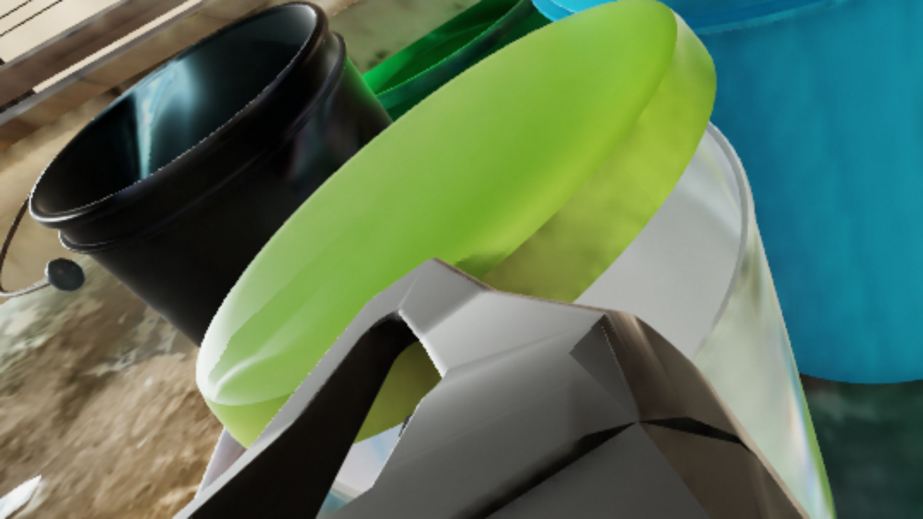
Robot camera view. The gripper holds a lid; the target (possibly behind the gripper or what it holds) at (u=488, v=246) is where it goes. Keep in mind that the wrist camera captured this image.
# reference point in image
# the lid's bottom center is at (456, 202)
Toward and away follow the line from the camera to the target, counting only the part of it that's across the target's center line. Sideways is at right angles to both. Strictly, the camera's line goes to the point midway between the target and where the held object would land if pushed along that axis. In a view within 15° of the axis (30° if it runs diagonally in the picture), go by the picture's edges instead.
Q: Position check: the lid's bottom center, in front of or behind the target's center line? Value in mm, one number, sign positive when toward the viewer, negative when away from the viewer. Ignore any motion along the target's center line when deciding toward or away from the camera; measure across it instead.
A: 2.8
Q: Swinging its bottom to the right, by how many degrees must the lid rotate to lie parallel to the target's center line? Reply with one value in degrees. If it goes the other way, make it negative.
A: -5
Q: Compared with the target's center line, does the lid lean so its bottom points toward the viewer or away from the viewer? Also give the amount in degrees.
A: 15° toward
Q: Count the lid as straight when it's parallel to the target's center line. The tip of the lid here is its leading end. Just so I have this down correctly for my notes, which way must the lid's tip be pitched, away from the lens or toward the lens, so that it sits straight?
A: Away
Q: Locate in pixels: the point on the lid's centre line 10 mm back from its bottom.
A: (431, 172)
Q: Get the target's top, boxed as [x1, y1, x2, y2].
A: [270, 84, 752, 508]
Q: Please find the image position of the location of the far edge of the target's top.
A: (420, 146)
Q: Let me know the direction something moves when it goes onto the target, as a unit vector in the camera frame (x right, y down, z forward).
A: [0.43, 0.73, 0.54]
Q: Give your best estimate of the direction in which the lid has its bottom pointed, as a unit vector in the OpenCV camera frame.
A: [0.57, 0.75, 0.32]
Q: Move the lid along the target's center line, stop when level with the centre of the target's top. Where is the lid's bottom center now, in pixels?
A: (490, 253)
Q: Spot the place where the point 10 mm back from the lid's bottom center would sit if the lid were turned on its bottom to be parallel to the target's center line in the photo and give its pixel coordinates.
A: (436, 173)
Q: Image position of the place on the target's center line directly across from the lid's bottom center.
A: (454, 196)
